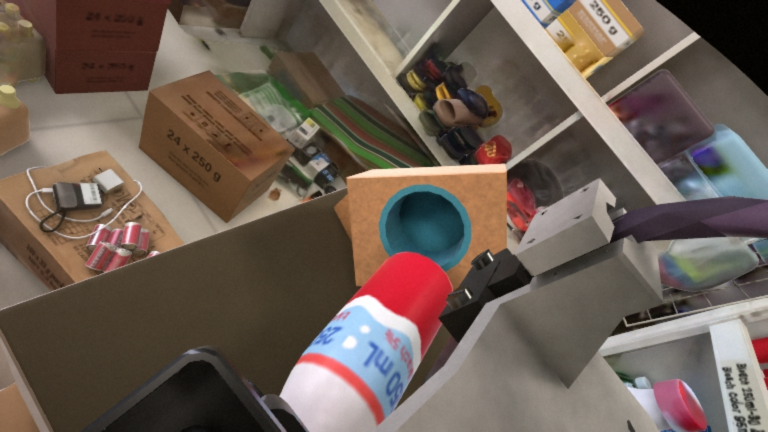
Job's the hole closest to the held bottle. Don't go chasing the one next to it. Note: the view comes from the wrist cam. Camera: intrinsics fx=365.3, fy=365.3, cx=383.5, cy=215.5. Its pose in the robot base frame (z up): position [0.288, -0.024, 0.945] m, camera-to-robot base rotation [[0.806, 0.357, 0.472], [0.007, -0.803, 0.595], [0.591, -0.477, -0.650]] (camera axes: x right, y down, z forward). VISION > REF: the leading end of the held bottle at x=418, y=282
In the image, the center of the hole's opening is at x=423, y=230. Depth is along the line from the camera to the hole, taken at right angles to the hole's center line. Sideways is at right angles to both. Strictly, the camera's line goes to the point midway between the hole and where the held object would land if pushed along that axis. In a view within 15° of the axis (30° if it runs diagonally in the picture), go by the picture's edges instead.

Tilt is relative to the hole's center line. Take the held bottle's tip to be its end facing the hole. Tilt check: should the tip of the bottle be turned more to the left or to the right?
left
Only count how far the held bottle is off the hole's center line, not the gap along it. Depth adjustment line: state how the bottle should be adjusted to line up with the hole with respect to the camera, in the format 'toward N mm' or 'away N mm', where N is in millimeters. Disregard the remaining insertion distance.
toward 25.5 mm
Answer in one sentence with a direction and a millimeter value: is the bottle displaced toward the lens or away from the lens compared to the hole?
It is displaced 25.5 mm away from the lens.
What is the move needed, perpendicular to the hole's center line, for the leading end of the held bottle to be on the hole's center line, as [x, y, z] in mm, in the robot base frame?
[-12.8, 18.6, 17.8]
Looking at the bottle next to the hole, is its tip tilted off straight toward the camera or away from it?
Its tip is tilted off toward the camera.
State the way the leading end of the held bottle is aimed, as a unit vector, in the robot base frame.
[0.59, 0.81, 0.02]
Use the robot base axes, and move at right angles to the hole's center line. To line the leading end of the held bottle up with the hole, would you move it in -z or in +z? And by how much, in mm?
+z, 17.8 mm
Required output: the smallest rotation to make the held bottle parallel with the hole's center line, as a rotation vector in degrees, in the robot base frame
[-17, 12, -3]
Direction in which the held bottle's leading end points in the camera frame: [0.49, -0.45, 0.74]
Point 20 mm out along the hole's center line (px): x=416, y=240
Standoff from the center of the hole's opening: 9.7 mm
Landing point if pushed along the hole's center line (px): x=421, y=276
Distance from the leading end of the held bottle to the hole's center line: 28.8 mm
